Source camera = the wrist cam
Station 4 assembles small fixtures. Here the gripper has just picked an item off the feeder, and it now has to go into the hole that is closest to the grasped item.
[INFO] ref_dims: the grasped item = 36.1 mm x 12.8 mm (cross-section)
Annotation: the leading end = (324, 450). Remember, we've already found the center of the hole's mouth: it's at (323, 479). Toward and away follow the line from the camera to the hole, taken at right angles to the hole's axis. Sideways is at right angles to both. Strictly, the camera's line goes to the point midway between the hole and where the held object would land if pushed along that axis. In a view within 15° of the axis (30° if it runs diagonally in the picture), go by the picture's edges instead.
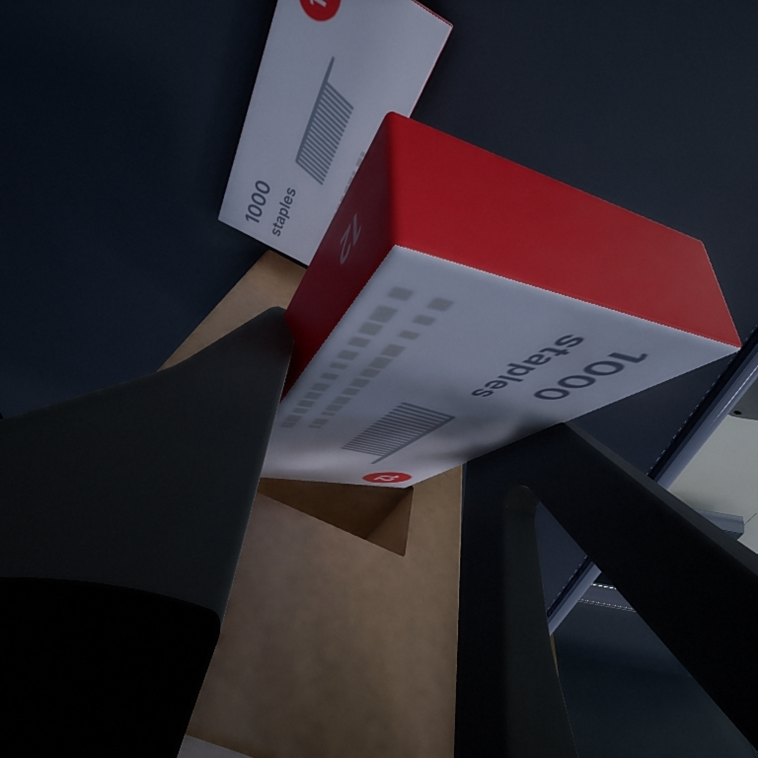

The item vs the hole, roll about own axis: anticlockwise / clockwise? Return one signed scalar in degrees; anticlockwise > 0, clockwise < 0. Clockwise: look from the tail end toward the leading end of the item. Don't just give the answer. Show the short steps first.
Across its leading end, its midline runs from (323, 482) to (324, 420)
Matched to the hole, that would run from (311, 479) to (335, 423)
So it's rolled about 22° anticlockwise
Answer: 22
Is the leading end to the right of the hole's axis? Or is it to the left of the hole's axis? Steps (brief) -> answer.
Leading end at (324, 450), hole at (323, 479)
Gap along the axis ≈ 7.5 mm
Pushed straight in, it lands at (310, 471)
Its miss has a component of 15.4 px to the left
Scale that way ≈ 4.76 px/mm
Offset = 15.4 / 4.76 = 3.2 mm
Answer: Left
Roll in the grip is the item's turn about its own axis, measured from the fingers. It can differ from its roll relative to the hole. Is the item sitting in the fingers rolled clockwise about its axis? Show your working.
Across its leading end, its midline runs from (323, 482) to (324, 420)
Square in the fingers, that would run from (316, 481) to (331, 421)
So it's rolled about 13° anticlockwise
Answer: No
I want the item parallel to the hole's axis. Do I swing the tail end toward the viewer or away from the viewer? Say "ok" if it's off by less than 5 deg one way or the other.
Away
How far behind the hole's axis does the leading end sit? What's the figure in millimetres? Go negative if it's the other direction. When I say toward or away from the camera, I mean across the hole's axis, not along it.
0.0
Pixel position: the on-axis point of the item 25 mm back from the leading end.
(375, 409)
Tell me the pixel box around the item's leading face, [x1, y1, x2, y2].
[227, 408, 405, 488]
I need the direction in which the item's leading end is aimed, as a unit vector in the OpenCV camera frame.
[-0.42, 0.38, 0.82]
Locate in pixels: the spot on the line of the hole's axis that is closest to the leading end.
(337, 459)
